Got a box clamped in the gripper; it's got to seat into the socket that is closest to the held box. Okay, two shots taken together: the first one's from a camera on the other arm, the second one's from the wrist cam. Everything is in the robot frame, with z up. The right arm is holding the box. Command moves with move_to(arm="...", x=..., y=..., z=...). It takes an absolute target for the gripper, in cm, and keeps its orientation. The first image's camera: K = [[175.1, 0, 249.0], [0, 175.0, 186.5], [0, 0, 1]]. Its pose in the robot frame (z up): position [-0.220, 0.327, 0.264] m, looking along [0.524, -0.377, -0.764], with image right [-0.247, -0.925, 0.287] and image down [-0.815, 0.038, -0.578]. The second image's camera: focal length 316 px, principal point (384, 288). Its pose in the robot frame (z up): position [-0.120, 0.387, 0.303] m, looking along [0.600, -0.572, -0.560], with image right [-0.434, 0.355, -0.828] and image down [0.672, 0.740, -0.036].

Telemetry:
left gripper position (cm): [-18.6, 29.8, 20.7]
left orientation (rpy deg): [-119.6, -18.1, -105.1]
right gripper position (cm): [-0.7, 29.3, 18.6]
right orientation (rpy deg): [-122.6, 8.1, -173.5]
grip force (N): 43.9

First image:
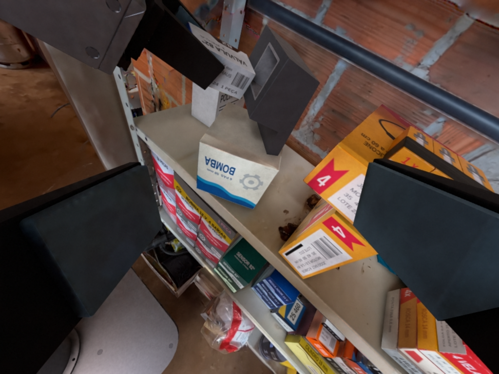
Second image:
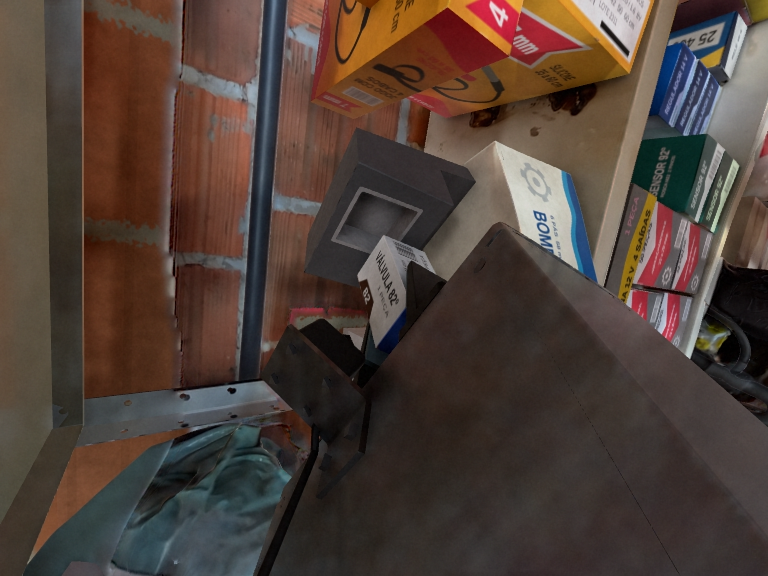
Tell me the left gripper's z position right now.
20.7

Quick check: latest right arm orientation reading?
[-122.6, 8.1, -173.5]
